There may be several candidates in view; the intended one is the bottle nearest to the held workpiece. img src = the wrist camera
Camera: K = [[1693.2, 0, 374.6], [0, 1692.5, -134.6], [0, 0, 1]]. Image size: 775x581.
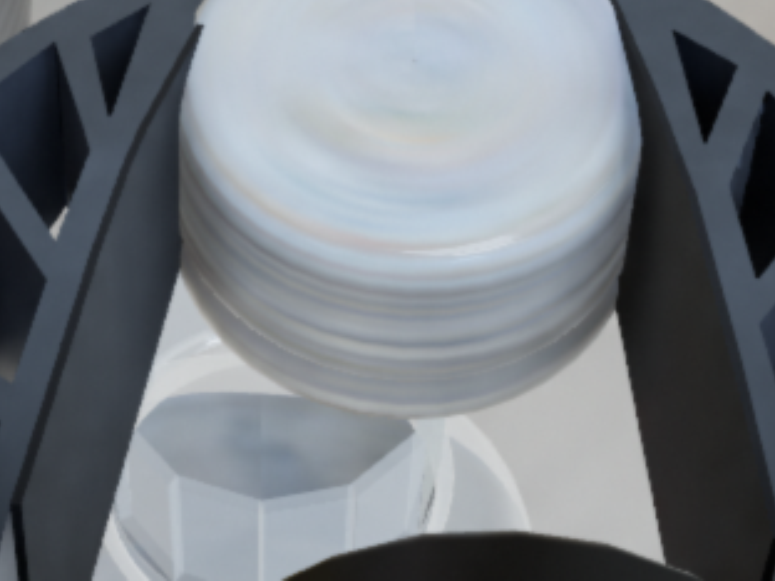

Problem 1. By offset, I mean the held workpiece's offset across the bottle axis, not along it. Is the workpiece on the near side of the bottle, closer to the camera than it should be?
Yes

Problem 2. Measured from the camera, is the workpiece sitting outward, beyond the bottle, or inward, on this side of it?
Inward
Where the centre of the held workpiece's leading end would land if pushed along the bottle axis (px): (388, 398)
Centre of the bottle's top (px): (275, 355)
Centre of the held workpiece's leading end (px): (402, 215)
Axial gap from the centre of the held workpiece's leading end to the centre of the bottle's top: 27.0 mm
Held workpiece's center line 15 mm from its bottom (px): (410, 106)

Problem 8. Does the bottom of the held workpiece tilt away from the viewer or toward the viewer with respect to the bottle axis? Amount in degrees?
5 deg away

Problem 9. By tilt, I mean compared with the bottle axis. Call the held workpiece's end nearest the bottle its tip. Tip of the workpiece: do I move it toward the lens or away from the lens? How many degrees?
Toward the lens, 5°
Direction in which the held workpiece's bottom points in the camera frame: [-0.04, 0.74, 0.67]
